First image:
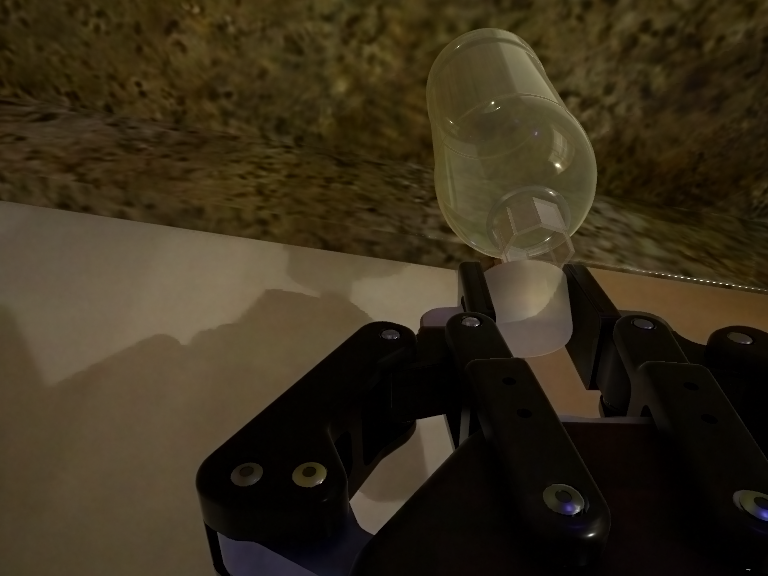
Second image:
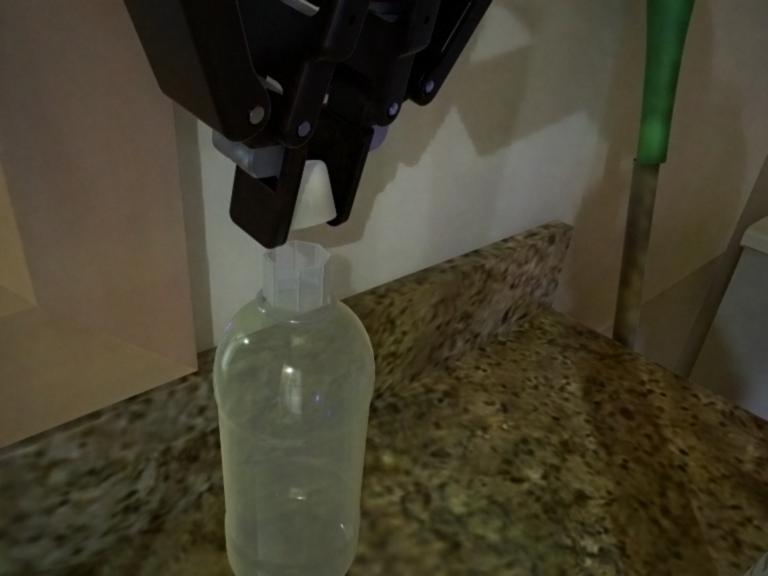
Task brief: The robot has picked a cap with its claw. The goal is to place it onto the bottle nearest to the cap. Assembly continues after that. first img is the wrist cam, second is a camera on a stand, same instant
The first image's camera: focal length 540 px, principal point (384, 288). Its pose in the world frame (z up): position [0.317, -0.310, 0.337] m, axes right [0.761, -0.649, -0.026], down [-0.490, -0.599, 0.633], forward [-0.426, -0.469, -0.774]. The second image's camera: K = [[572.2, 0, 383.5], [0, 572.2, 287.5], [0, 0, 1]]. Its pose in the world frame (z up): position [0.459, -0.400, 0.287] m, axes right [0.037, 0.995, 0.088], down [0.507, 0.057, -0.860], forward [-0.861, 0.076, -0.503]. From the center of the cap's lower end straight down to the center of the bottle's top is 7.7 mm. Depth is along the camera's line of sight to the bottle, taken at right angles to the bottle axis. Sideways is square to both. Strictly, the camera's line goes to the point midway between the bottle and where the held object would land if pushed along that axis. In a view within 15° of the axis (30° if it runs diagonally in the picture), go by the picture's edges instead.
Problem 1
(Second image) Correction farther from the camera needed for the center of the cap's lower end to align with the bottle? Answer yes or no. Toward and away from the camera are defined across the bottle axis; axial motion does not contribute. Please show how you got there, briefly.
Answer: The second image: leading end at (296, 222), bottle at (297, 254)
The first image: leading end at (520, 284), bottle at (537, 253)
Let g be the gap along the axis, d the offset away from the second image's camera, and s the offset to the right in the second image
s ≈ -0.4 mm
In the second image it looks 10.9 mm out along the axis: 0.89 g + 0.46 d = 10.9
In the first image it looks -8.0 mm across the axis (right is positive): -0.93 d - 0.36 s = -8.0
Solving: g = 7.7 mm, d = 8.8 mm
Answer: No
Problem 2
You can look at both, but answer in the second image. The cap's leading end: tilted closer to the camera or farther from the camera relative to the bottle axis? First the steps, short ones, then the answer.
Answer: Leading end at (296, 222)
10 mm back along its center line: (290, 193)
If it were straight, that would be at (296, 195)
The difference has a component of 2.8 px farther from the camera
At about 1.11 px/mm, that's 2.8 / 1.11 = 2.5 mm
Its rear end leans asin(2.5 / 10) = 14° that way, so its leading end points closer to the camera
Answer: Closer
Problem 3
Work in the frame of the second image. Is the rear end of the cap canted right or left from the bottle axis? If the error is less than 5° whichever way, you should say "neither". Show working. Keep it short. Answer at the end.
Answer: Leading end at (296, 222)
10 mm back along its center line: (290, 193)
If it were straight, that would be at (296, 195)
The difference has a component of 6.4 px left
At about 3.03 px/mm, that's 6.4 / 3.03 = 2.1 mm
Its rear end leans asin(2.1 / 10) = 12° that way, so its leading end points right
Answer: Left
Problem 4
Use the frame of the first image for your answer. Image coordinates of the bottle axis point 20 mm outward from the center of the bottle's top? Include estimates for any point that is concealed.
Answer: (551, 294)
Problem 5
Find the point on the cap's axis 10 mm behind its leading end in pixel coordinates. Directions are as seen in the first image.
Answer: (522, 313)
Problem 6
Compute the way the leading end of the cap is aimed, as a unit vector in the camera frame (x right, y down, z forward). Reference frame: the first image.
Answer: [0.05, -0.85, 0.52]
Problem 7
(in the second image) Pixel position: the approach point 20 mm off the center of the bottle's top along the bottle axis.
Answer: (297, 198)
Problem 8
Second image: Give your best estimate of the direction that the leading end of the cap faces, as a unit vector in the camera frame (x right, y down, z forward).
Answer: [0.16, 0.94, 0.29]
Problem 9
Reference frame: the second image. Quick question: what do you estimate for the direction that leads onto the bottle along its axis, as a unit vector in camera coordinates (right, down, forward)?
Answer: [-0.09, 0.86, 0.50]
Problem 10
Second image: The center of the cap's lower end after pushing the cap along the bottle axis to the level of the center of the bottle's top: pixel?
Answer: (296, 243)
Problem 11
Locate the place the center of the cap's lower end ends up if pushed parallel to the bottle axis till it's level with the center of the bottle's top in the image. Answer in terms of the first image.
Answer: (516, 269)
